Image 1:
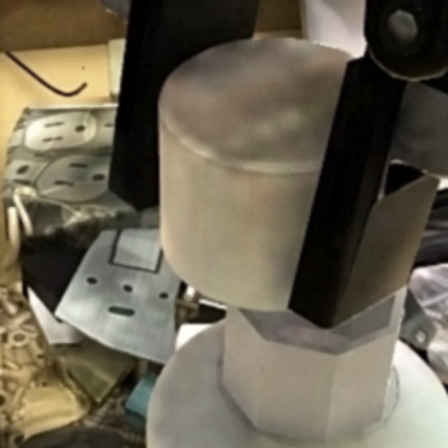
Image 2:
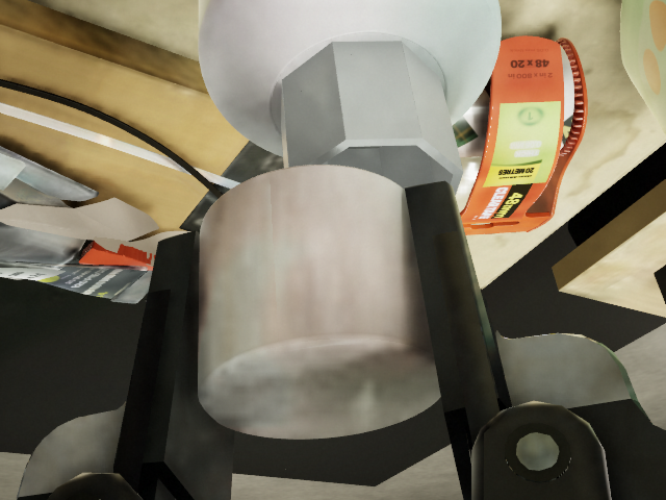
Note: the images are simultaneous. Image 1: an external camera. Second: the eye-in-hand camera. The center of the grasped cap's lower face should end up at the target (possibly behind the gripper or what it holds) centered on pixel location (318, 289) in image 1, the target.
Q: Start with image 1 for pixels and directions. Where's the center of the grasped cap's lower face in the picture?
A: (267, 238)
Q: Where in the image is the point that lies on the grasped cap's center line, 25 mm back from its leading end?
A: (276, 99)
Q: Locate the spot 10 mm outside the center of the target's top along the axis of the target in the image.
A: (324, 238)
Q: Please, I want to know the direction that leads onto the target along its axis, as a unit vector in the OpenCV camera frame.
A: [0.03, 0.76, 0.65]
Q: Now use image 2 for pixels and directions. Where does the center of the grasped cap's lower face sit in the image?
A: (311, 234)
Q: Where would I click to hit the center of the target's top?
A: (374, 197)
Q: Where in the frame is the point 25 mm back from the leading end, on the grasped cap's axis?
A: (325, 394)
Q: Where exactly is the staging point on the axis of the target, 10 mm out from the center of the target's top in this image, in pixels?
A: (383, 253)
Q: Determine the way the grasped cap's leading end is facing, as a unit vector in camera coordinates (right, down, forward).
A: [-0.09, -0.83, 0.54]
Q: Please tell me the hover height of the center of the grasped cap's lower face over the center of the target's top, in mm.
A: 4.1 mm
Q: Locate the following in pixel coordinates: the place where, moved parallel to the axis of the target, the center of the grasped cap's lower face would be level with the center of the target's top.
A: (309, 212)
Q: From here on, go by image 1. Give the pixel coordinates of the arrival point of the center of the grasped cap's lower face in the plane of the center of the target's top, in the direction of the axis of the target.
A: (266, 258)
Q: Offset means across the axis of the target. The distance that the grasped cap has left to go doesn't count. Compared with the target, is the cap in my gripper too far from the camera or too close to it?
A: It's too far from the camera.
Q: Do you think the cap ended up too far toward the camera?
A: No
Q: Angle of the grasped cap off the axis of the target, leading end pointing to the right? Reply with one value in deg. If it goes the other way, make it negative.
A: 1
